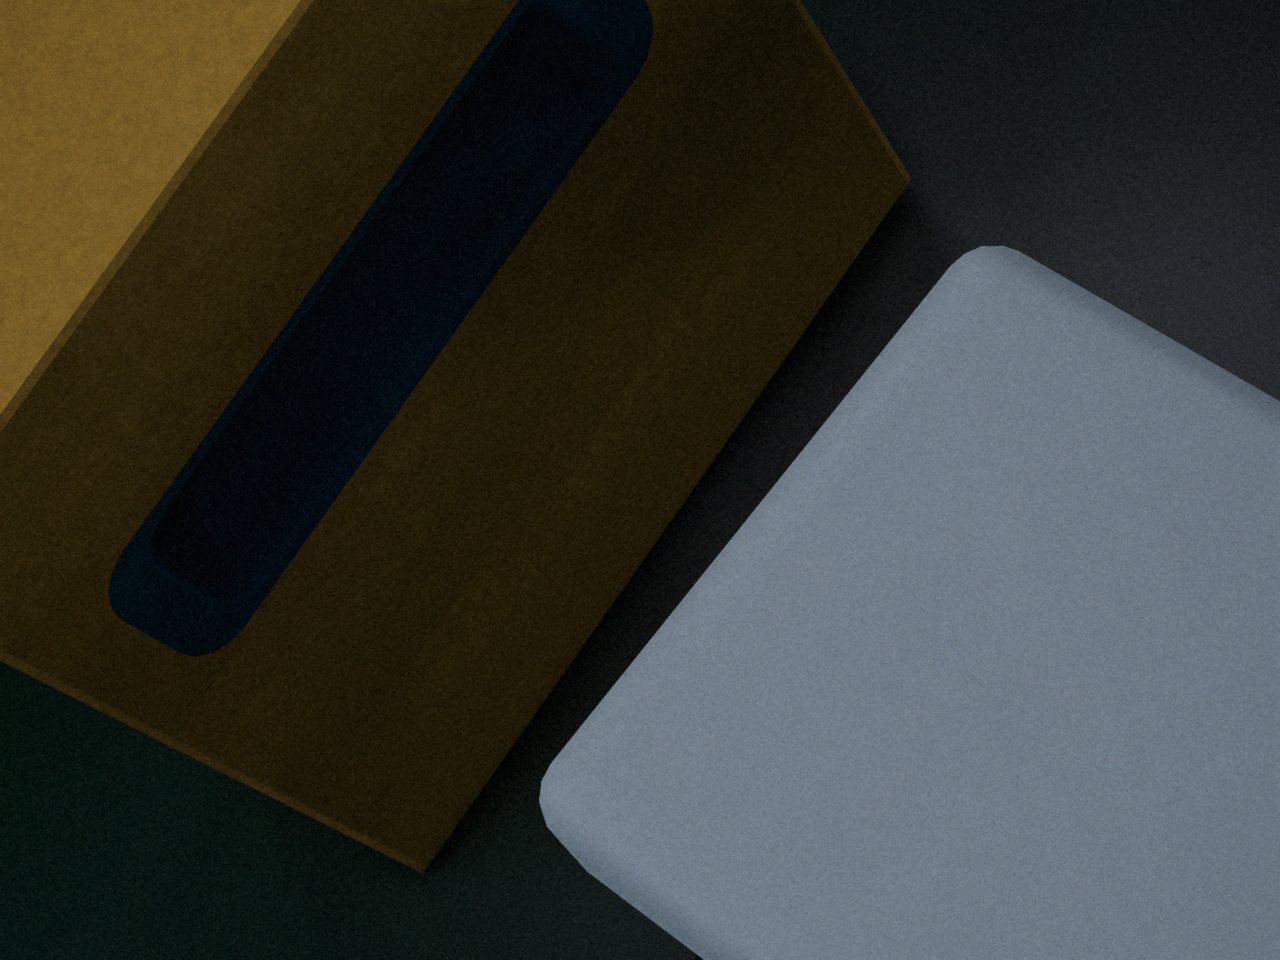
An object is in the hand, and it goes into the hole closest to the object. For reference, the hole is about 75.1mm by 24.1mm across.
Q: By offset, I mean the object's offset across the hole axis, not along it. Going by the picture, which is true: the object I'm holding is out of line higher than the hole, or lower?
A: higher
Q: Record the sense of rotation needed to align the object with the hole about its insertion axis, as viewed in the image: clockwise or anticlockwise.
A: anticlockwise
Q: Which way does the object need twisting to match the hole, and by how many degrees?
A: Counterclockwise, 7°
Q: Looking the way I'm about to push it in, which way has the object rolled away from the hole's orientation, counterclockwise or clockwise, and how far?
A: Clockwise, 7°.
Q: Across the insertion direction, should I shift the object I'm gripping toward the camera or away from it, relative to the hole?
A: I should shift it away from the camera.
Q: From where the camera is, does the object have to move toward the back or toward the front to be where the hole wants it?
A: back
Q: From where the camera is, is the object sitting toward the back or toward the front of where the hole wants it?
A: front
